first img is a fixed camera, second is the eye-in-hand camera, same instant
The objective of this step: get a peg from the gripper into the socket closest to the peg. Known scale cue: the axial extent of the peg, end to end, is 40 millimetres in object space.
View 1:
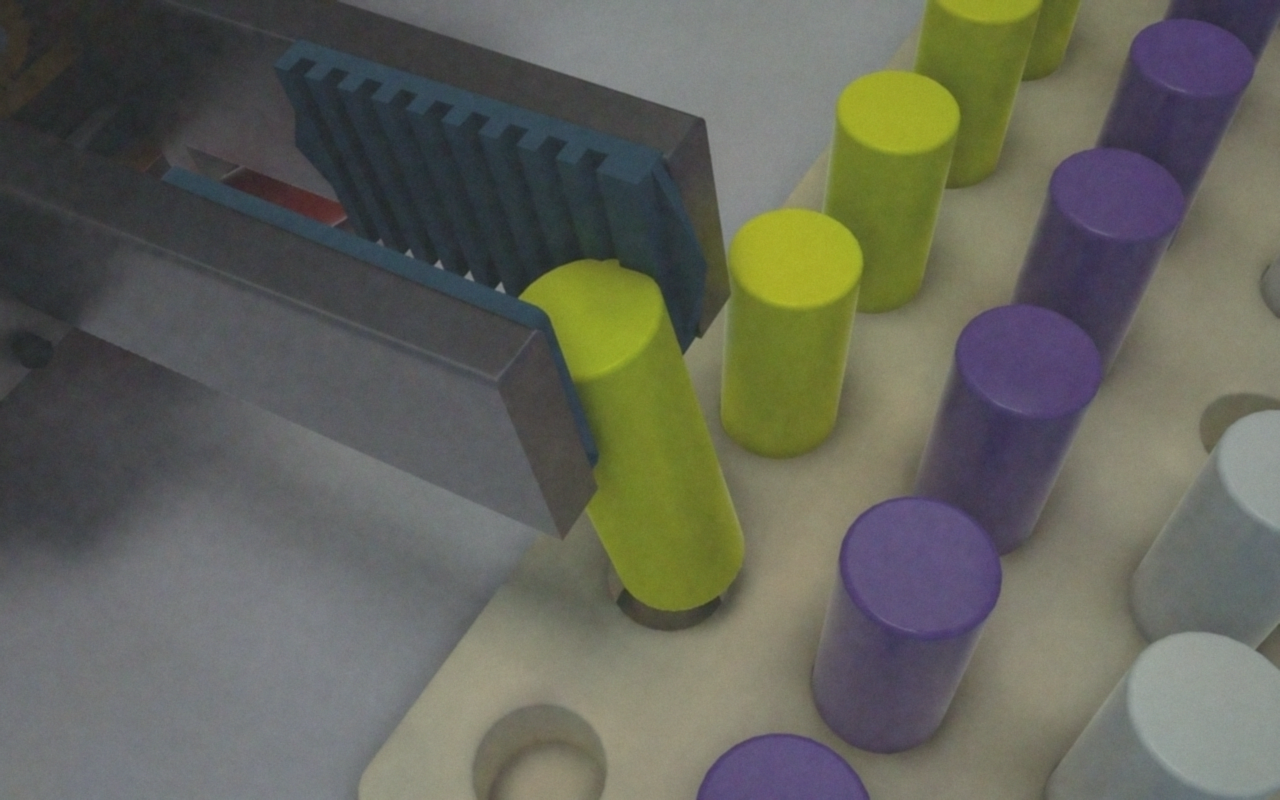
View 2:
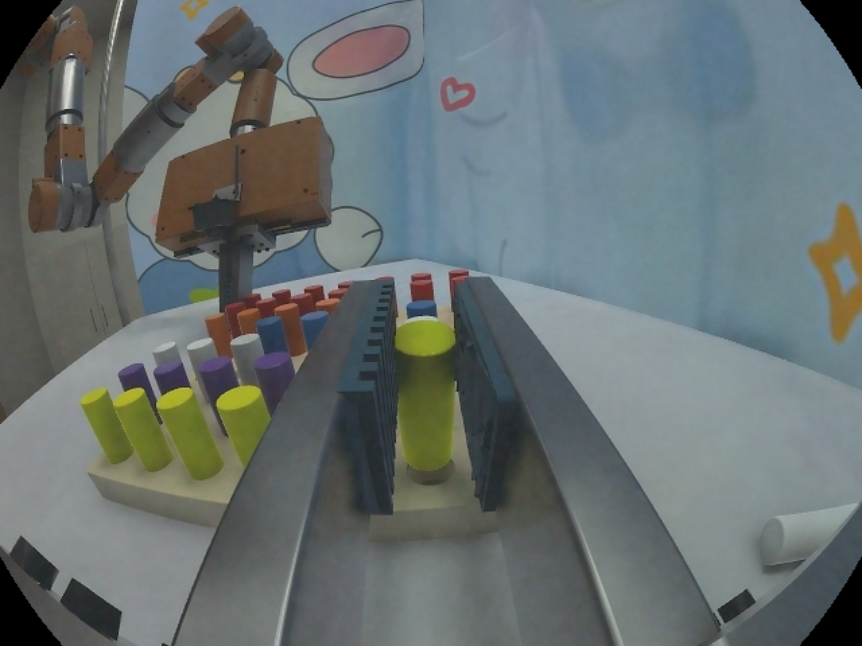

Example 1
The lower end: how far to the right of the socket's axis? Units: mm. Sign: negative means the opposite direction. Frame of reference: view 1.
+1.4

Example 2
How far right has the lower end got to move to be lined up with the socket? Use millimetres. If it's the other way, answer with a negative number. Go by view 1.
-1.4

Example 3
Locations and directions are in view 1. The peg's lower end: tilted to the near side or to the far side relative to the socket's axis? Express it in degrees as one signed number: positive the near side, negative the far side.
+3.0

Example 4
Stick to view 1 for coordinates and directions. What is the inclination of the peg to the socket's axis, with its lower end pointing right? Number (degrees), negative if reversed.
+12.5

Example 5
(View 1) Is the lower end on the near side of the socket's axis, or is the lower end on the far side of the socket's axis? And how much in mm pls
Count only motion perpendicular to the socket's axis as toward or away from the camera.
near side, 0.5 mm
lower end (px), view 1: (681, 554)
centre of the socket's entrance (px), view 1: (668, 573)
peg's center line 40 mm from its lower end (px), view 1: (581, 317)
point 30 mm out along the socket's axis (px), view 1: (666, 425)
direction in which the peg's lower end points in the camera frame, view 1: [0.24, 0.61, 0.76]
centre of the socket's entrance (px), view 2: (430, 468)
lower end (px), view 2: (427, 451)
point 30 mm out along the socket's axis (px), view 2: (419, 381)
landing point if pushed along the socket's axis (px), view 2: (429, 465)
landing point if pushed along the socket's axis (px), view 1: (681, 577)
